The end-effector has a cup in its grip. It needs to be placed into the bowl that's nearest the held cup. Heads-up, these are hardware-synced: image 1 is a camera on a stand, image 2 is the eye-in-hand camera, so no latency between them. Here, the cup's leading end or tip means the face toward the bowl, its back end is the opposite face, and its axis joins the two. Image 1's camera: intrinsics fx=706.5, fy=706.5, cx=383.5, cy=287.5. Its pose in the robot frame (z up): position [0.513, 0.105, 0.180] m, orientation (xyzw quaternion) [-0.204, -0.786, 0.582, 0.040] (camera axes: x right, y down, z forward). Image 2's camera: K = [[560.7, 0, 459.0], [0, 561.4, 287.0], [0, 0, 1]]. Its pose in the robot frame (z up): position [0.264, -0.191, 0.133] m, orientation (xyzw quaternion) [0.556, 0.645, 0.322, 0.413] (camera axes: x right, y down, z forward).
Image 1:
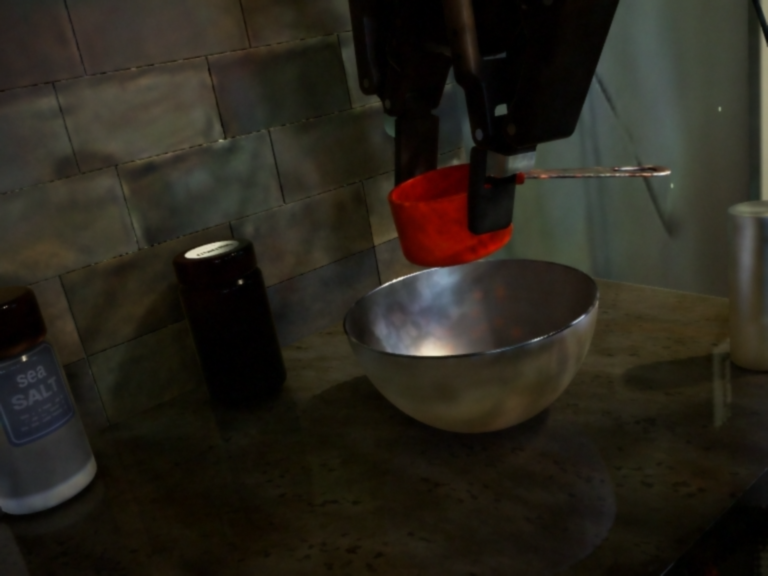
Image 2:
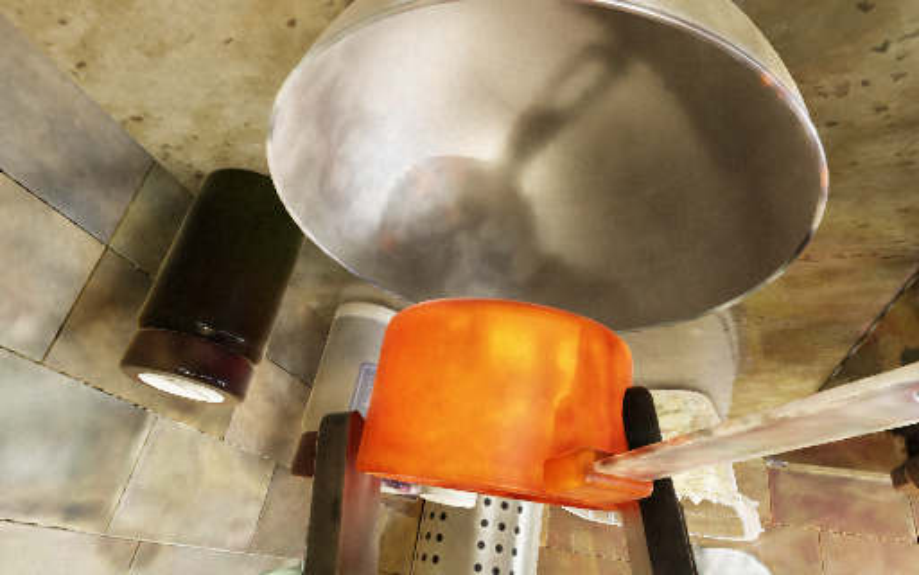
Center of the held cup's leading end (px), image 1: [458, 246]
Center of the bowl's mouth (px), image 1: [467, 300]
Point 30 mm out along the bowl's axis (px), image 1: [458, 241]
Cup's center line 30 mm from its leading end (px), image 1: [444, 186]
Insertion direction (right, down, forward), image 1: [0.17, 0.93, 0.32]
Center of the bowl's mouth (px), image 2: [523, 230]
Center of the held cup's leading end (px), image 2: [507, 336]
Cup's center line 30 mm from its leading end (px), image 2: [490, 481]
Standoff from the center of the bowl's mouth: 27 mm
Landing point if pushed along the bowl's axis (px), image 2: [523, 231]
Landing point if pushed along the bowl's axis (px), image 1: [466, 300]
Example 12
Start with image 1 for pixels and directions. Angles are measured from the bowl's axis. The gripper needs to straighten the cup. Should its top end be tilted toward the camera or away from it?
away
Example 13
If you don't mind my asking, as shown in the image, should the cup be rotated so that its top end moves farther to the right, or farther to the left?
Its top end should move 5° farther to the right.
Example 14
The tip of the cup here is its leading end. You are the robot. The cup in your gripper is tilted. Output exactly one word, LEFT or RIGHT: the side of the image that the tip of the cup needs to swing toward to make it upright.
LEFT
